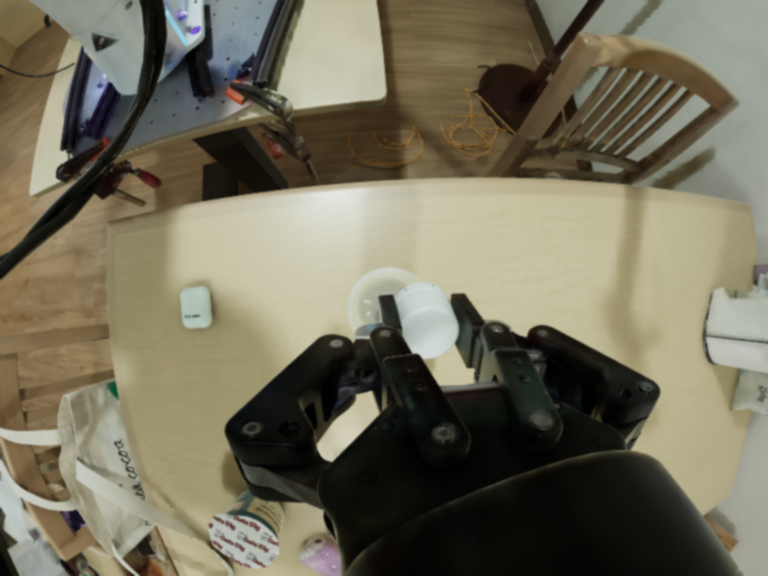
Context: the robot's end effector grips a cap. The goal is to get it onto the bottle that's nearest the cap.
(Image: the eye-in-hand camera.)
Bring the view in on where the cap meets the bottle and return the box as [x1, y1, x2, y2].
[350, 220, 490, 360]
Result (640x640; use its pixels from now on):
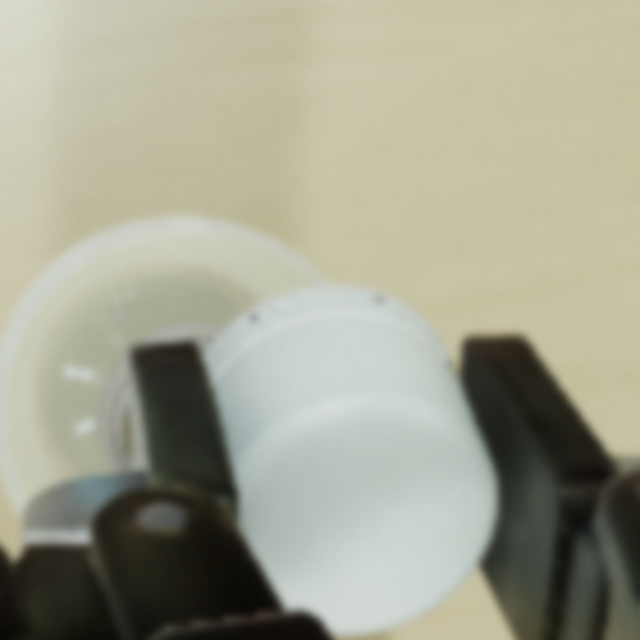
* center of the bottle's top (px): [205, 430]
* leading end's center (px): [319, 408]
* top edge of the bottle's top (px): [205, 334]
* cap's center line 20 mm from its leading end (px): [350, 502]
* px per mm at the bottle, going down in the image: 7.7
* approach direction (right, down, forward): [-0.03, 0.02, 1.00]
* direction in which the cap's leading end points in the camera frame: [-0.07, -0.43, 0.90]
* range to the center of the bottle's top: 20.1 cm
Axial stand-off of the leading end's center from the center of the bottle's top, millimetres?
Unclear when looking along the axis: roughly 10 to 31 mm. A side view would help.
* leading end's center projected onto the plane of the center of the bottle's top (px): [292, 399]
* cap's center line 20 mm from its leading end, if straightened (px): [345, 416]
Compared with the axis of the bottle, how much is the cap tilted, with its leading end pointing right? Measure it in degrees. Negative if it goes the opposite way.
-2.6
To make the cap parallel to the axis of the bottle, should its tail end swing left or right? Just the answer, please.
left
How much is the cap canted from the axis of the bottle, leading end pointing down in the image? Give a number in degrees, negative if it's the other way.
-26.4
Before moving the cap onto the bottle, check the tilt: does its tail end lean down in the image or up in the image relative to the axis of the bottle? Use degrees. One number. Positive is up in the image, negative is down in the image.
-26.4
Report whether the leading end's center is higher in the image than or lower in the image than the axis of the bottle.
higher
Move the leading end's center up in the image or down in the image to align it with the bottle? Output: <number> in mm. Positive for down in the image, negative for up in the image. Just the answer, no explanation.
4.1
